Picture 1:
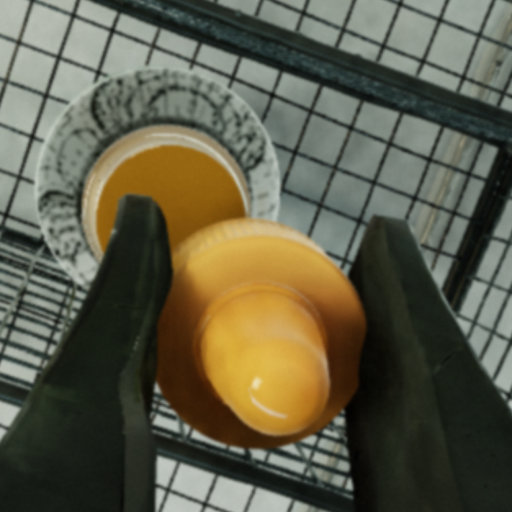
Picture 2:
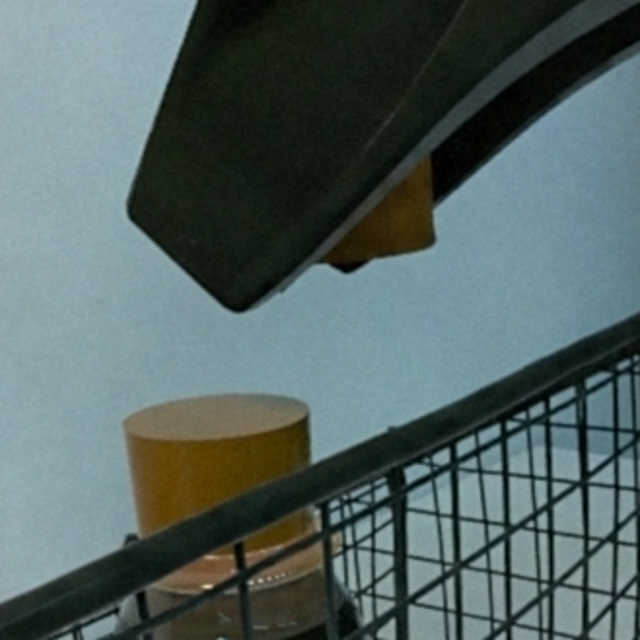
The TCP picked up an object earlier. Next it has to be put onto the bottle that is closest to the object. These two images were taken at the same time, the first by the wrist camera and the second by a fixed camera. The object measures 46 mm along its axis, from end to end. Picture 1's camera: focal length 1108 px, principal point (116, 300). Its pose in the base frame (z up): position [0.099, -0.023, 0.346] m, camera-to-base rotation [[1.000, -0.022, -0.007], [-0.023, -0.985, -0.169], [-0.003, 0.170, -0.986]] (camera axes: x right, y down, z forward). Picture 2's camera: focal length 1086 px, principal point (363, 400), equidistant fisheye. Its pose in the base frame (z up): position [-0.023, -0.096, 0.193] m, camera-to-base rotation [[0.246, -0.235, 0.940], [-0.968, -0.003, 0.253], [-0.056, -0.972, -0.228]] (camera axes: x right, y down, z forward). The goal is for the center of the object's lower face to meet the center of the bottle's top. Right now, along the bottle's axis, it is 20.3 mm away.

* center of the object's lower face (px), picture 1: (246, 319)
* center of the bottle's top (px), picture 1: (170, 221)
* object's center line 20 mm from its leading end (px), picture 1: (259, 346)
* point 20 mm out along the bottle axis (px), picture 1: (176, 234)
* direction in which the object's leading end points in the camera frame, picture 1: [0.03, -0.17, 0.99]
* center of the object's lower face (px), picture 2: (322, 250)
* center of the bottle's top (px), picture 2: (215, 414)
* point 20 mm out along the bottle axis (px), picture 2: (203, 265)
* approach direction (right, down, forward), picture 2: [0.06, 0.97, 0.23]
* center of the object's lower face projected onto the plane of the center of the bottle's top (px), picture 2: (332, 396)
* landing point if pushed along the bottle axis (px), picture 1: (233, 297)

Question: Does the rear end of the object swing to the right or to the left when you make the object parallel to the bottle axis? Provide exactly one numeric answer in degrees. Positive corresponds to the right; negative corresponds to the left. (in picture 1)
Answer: 1

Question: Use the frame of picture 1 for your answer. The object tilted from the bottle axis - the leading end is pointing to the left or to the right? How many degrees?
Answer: 1° right

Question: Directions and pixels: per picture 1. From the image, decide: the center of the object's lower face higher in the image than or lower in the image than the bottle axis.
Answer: lower

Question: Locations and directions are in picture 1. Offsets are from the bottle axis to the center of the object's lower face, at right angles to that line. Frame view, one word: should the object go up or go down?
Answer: up

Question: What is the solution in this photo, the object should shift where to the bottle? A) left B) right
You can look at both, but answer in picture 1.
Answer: A

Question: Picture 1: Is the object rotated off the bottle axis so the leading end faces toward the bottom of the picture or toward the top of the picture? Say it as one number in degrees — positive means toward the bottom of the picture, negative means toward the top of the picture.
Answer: 0
